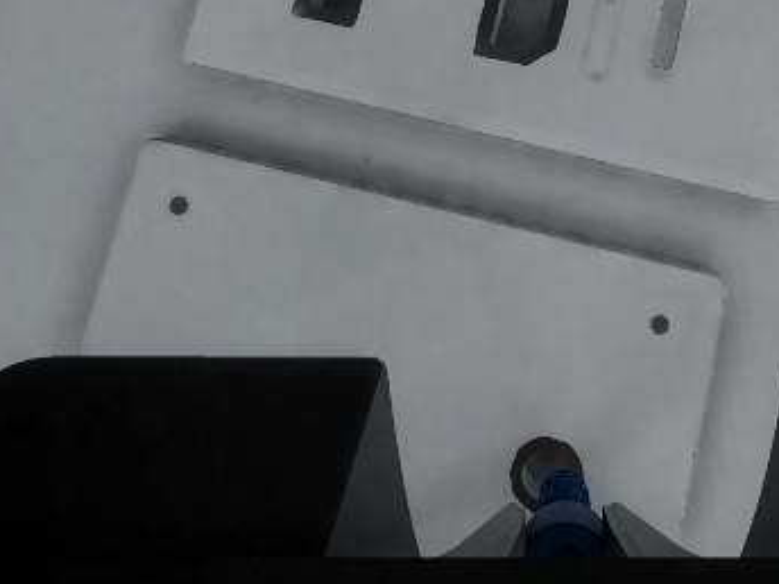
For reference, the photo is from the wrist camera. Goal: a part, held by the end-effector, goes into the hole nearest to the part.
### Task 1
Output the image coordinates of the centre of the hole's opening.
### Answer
(546, 476)
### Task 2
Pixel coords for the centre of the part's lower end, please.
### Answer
(563, 495)
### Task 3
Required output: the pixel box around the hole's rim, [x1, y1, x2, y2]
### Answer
[521, 449, 572, 503]
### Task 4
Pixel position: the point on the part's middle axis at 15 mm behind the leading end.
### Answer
(565, 532)
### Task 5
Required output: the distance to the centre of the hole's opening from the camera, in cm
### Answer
19.5 cm
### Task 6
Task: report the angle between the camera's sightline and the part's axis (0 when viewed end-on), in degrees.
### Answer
18.8
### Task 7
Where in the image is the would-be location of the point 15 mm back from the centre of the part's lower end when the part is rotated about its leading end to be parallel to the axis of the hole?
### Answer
(563, 531)
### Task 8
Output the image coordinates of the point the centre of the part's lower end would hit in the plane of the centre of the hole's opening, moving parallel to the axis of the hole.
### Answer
(564, 475)
